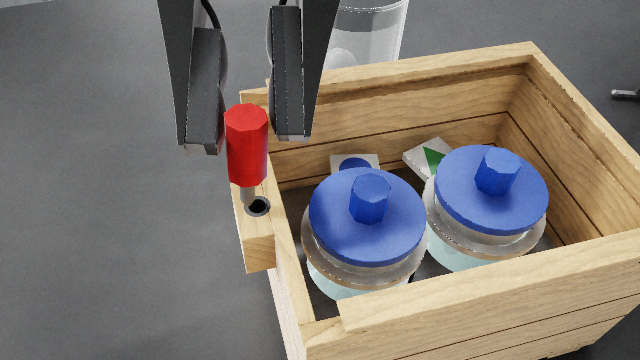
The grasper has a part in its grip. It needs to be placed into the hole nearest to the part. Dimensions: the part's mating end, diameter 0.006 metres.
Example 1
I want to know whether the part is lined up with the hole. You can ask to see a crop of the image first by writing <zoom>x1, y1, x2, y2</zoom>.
<zoom>200, 140, 300, 240</zoom>
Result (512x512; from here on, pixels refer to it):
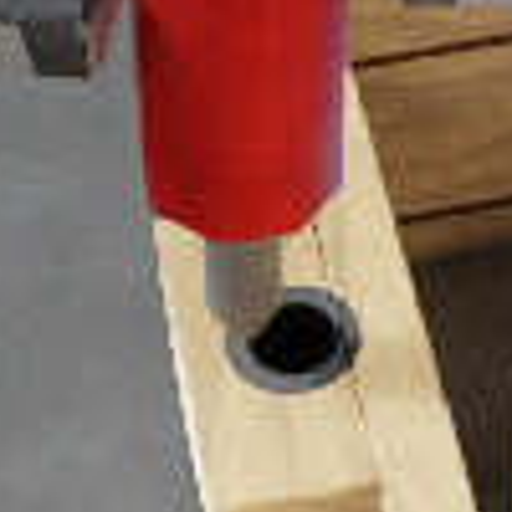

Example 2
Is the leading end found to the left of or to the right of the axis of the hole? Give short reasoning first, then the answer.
Leading end at [244, 326], hole at [293, 338]
Gap along the axis ≈ 3.1 mm
Pushed straight in, it lands at [247, 350]
Its miss has a component of 46.7 px left
Scale that way ≈ 12.67 px/mm
Offset = 46.7 / 12.67 = 3.7 mm
Answer: left

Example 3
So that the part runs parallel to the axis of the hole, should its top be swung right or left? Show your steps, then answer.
Leading end at [244, 326]
30 mm back along its center line: [239, 54]
If it were straight, that would be at [210, 63]
The difference has a component of 29.1 px right
At about 14.51 px/mm, that's 29.1 / 14.51 = 2.0 mm
Its top leans asin(2.0 / 30) = 4° that way, so its leading end points left
Answer: left

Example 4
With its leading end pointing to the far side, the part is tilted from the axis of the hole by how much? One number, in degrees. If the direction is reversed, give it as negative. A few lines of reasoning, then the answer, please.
If it were straight, the part would be seen about 38° from end-on
It's seen about 39° from end-on
Its top leans 39 - 38 = 1° to the far side, so its leading end points to the near side
Answer: -1
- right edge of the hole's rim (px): [339, 333]
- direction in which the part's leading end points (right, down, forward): [-0.10, 0.67, 0.74]
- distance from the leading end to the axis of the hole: 3.7 mm
